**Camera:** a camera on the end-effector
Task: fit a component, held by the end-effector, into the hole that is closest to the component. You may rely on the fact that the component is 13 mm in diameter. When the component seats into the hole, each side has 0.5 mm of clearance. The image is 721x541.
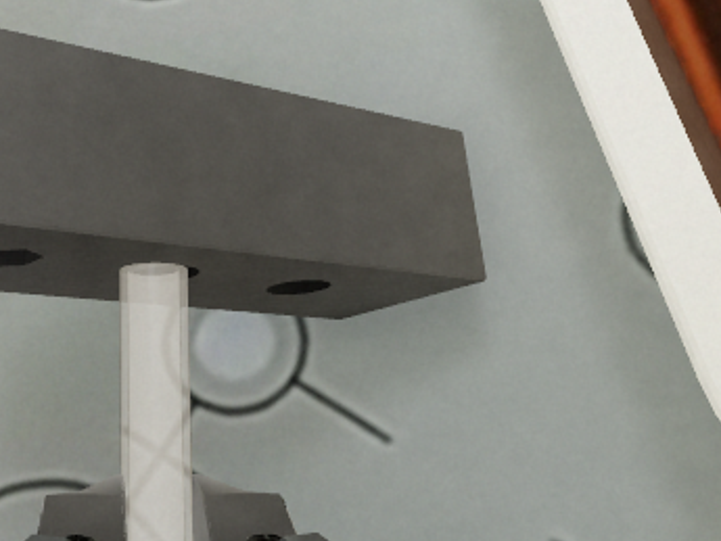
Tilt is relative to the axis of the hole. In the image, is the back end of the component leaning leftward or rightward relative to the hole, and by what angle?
Leftward, 3.3°
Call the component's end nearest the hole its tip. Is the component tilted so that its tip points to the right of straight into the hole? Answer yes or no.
yes
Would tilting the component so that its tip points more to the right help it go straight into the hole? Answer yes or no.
no
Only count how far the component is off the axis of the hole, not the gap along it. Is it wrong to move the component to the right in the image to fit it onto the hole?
No
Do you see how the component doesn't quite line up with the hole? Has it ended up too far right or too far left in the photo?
It's ended up too far left.
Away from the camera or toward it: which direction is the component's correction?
Away from the camera.
